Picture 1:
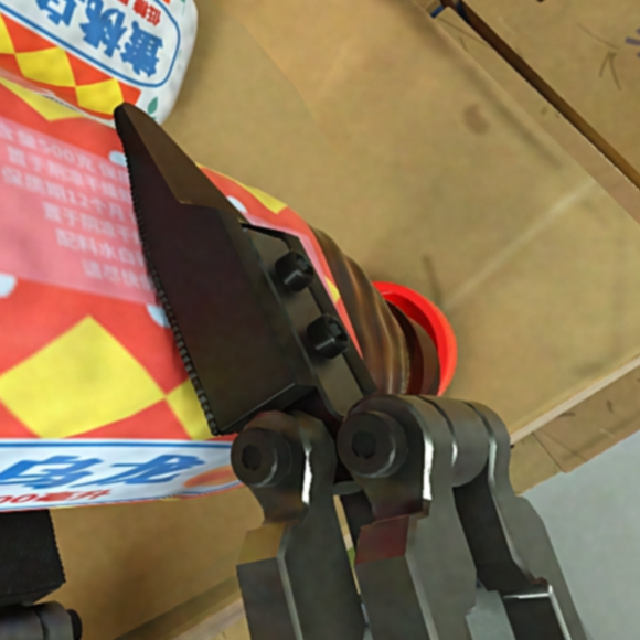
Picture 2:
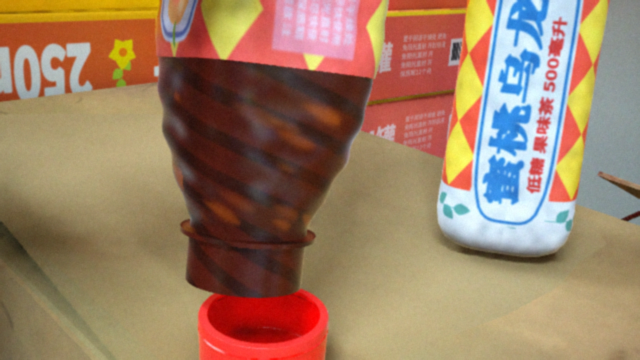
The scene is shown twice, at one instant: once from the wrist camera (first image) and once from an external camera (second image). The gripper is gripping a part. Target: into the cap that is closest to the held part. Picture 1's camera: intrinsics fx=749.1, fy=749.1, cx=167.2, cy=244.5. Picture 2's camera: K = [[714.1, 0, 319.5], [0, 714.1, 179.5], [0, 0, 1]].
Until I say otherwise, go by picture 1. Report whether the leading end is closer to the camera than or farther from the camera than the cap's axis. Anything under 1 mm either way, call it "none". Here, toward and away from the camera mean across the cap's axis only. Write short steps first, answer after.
Picture 1: leading end at [380, 372], cap at [376, 349]
Picture 2: leading end at [243, 280], cap at [263, 312]
Let g be the gap along the axis, d the offset away from picture 1's camera, and s the offset downward in picture 1
s ≈ 6.3 mm
In picture 1 it looks -1.4 mm out along the axis: 0.27 g + 0.96 d - 0.05 s = -1.4
In picture 2 it looks 9.0 mm out along the axis: 0.86 g + 0.5 d - 0.01 s = 9.0
Solving: g = 13.4 mm, d = -4.9 mm
=> Closer

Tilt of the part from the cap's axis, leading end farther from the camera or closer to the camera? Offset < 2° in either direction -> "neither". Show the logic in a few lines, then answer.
If it were straight, the part would be seen about 16° from end-on
It's seen about 29° from end-on
Its tail end leans 29 - 16 = 13° farther from the camera, so its leading end points closer to the camera
=> Closer

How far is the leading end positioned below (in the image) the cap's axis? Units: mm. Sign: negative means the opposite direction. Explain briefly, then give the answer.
Leading end at [380, 372], cap at [376, 349]
Gap along the axis ≈ 13.4 mm
Pushed straight in, it lands at [393, 372]
Its miss has a component of 22.0 px down in the image
Scale that way ≈ 3.49 px/mm
Offset = 22.0 / 3.49 = 6.3 mm
=> +6.3
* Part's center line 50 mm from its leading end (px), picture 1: [271, 354]
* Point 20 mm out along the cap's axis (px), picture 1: [355, 347]
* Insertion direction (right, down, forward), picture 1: [0.52, 0.15, 0.84]
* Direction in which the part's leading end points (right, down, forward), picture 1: [0.69, 0.20, 0.70]
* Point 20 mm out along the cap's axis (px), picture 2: [266, 253]
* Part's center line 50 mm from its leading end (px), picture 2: [259, 110]
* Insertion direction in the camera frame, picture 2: [-0.06, 0.94, 0.33]
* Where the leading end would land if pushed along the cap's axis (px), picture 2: [242, 320]
